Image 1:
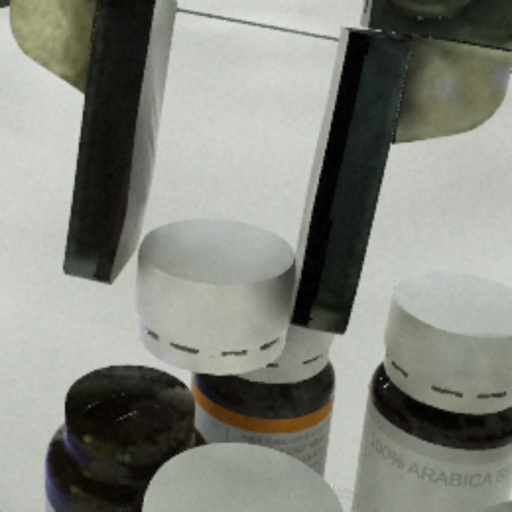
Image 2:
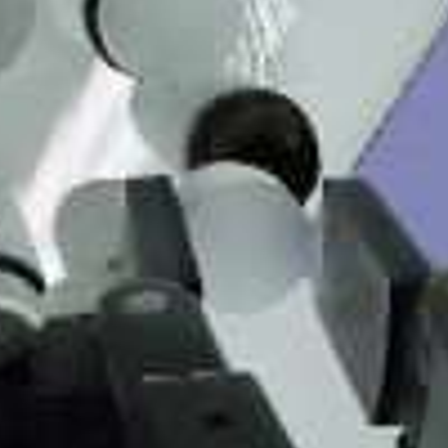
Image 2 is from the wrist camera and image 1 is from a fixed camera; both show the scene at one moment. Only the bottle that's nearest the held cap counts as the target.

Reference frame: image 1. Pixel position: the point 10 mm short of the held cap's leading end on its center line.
(215, 270)

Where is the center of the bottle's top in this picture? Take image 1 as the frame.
(130, 401)

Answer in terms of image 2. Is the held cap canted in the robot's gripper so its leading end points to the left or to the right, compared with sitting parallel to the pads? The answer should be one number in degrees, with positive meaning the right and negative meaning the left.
-5

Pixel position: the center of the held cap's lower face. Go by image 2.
(222, 225)

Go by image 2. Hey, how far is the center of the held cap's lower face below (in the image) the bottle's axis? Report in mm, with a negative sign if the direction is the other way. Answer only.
7.3

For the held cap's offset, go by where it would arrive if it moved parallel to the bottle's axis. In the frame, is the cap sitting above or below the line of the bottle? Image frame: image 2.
Below

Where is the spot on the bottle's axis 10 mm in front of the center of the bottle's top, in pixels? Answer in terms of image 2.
(287, 180)

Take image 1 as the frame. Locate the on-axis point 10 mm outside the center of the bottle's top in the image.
(132, 339)

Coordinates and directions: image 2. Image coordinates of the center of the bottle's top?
(269, 167)

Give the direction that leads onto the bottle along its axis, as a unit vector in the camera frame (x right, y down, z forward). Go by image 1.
[-0.02, 0.93, 0.37]

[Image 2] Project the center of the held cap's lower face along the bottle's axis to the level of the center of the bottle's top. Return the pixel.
(210, 213)

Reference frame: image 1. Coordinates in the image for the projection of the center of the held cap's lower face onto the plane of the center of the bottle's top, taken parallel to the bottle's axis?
(208, 382)

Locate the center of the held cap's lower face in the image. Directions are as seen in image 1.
(211, 334)

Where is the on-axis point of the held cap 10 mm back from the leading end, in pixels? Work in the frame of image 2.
(238, 242)

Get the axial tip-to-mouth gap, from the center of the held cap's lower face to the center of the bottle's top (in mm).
8.0 mm
